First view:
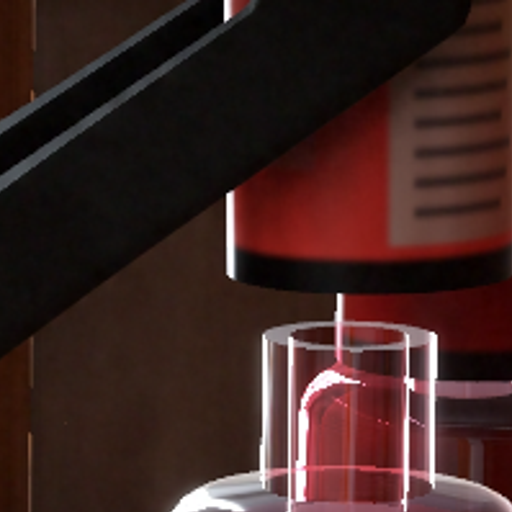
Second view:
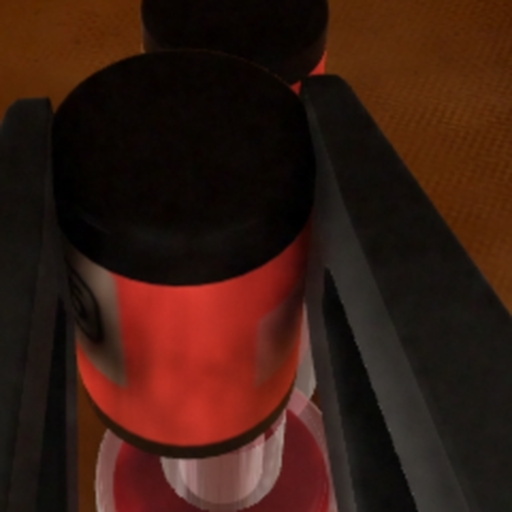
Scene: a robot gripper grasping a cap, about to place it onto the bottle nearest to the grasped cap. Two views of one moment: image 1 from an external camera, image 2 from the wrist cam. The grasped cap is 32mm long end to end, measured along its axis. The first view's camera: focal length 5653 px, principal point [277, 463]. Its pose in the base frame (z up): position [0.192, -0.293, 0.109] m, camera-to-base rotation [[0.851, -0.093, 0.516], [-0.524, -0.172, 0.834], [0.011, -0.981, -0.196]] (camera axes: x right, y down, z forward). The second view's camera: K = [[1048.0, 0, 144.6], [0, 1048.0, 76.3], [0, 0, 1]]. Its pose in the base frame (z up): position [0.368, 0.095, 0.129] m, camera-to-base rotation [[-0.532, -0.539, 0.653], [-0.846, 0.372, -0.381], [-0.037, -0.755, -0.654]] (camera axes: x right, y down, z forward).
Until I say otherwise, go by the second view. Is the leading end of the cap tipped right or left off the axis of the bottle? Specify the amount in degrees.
0 degrees
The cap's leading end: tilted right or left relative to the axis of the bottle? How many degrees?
0 degrees
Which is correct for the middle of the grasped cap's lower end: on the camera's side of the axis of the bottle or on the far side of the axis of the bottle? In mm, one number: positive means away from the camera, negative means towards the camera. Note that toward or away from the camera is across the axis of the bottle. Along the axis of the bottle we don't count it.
1
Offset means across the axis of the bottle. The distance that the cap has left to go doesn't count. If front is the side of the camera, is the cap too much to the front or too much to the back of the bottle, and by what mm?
Too much to the back, 1 mm.
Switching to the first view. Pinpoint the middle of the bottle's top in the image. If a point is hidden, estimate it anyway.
[349, 335]
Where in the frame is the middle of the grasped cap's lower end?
[371, 272]
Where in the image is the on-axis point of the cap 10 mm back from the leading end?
[370, 140]
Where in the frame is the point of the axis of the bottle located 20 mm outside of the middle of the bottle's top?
[353, 71]
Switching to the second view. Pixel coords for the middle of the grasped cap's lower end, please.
[187, 357]
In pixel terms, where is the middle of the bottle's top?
[222, 395]
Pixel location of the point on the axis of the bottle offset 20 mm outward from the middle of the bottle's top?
[224, 269]
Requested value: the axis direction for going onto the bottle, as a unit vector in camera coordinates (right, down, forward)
[0.04, 0.76, 0.65]
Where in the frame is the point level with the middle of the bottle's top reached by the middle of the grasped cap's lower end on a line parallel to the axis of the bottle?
[188, 382]
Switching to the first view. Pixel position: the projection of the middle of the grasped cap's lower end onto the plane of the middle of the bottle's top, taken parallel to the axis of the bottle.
[370, 328]
